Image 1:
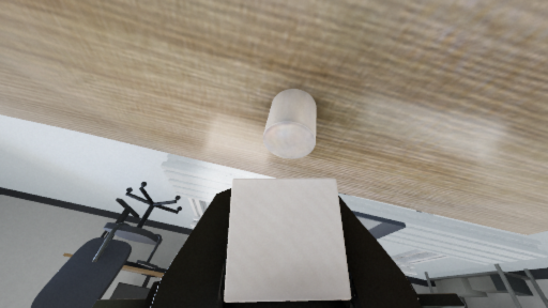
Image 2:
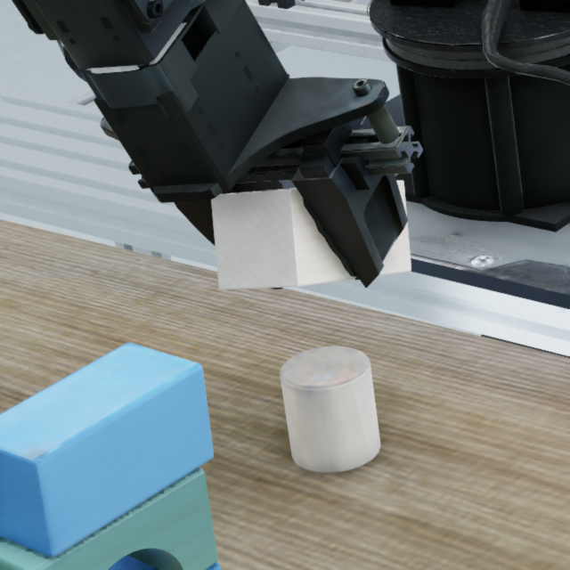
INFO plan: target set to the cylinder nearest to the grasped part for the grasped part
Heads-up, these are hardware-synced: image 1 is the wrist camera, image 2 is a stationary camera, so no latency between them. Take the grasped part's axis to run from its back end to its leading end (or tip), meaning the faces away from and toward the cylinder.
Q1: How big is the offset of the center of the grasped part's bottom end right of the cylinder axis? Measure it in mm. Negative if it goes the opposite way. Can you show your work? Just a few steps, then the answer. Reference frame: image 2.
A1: Leading end at (317, 280), cylinder at (324, 366)
Gap along the axis ≈ 30.8 mm
Pushed straight on, it lands at (329, 368)
Its miss has a component of 4.4 px right
Scale that way ≈ 3.16 px/mm
Offset = 4.4 / 3.16 = 1.4 mm
Final answer: 1.4
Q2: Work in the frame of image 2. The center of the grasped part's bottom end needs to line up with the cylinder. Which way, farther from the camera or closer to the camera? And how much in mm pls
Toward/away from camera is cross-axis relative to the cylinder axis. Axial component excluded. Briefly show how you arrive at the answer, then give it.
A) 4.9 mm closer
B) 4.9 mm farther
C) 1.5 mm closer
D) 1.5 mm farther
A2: Image 2: leading end at (317, 280), cylinder at (324, 366)
Image 1: leading end at (277, 192), cylinder at (288, 142)
Let g be the gap along the axis, d the offset away from image 2's camera, and s the offset to the right in image 2
s ≈ 1.4 mm
In image 2 it looks 26.8 mm out along the axis: 0.89 g + 0.46 d = 26.8
In image 1 it looks -2.0 mm across the axis (right is positive): 0.57 d - 0.82 s = -2.0
Solving: g = 30.9 mm, d = -1.5 mm
Final answer: D
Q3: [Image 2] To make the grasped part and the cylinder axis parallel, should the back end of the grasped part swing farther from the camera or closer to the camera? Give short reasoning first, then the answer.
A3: If it were straight, the grasped part would be seen about 65° from end-on
It's seen about 87° from end-on
Its back end leans 87 - 65 = 22° farther from the camera, so its leading end points closer to the camera
Final answer: closer
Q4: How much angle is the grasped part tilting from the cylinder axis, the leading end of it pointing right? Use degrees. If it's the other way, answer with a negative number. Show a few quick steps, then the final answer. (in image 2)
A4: Leading end at (317, 280)
10 mm back along its center line: (315, 248)
If it were straight, that would be at (313, 251)
The difference has a component of 2.1 px right
At about 3.23 px/mm, that's 2.1 / 3.23 = 0.7 mm
Its back end leans asin(0.7 / 10) = 4° that way, so its leading end points left
Final answer: -4
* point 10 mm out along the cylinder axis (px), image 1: (286, 156)
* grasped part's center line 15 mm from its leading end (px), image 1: (277, 228)
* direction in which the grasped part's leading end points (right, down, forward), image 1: [-0.01, -0.95, 0.33]
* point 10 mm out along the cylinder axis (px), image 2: (320, 338)
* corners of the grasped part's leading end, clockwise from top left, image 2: (218, 290), (336, 274), (412, 271), (296, 287)
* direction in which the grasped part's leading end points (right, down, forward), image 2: [0.07, 1.00, 0.05]
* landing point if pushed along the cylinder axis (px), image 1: (285, 141)
